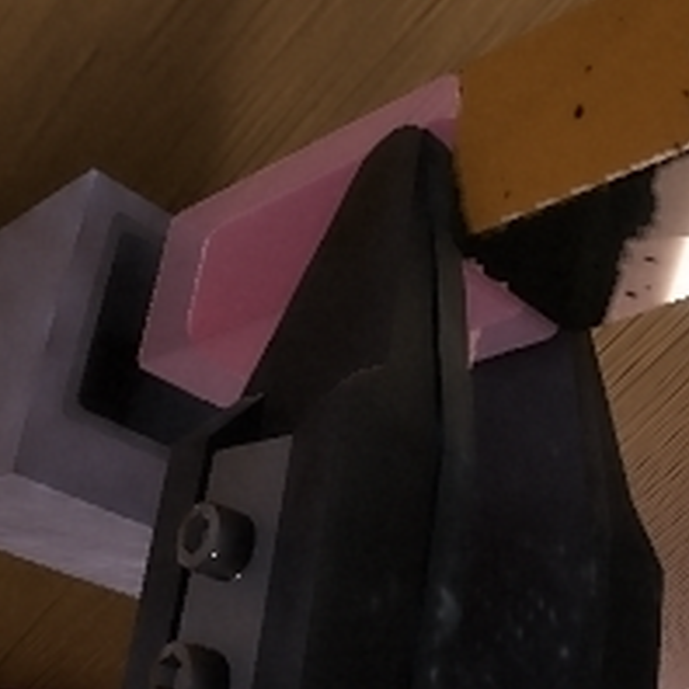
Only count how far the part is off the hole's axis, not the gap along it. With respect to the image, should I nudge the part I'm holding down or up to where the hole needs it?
down
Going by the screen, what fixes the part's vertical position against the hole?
Bring it lower
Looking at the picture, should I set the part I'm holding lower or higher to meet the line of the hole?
lower
